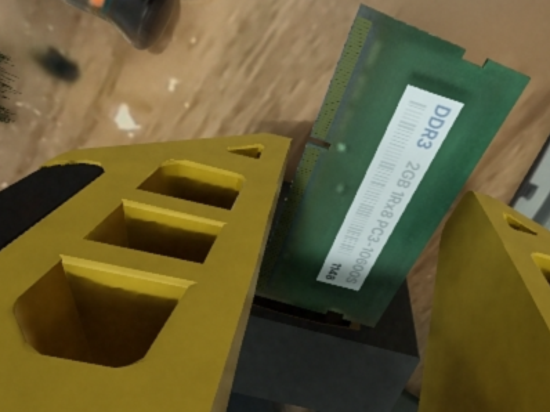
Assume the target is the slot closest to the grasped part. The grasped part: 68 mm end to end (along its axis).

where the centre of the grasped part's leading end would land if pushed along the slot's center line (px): (302, 336)
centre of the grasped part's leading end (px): (313, 309)
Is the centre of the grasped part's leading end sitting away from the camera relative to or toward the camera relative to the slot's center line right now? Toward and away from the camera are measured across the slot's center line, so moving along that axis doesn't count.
toward
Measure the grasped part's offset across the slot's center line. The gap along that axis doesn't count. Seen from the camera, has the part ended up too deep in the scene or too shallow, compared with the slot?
Too shallow
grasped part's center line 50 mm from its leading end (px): (401, 135)
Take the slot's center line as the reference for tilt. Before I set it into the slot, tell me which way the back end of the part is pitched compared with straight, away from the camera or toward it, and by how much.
Toward the camera by 7°
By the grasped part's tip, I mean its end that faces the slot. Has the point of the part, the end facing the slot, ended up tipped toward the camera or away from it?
Away from it
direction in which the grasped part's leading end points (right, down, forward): [-0.37, 0.78, 0.51]
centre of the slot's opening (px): (290, 306)
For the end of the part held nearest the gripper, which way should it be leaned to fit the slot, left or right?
left
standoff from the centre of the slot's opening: 9 mm
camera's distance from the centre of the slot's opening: 12.4 cm
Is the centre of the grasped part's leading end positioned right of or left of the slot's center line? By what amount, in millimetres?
right, 6 mm
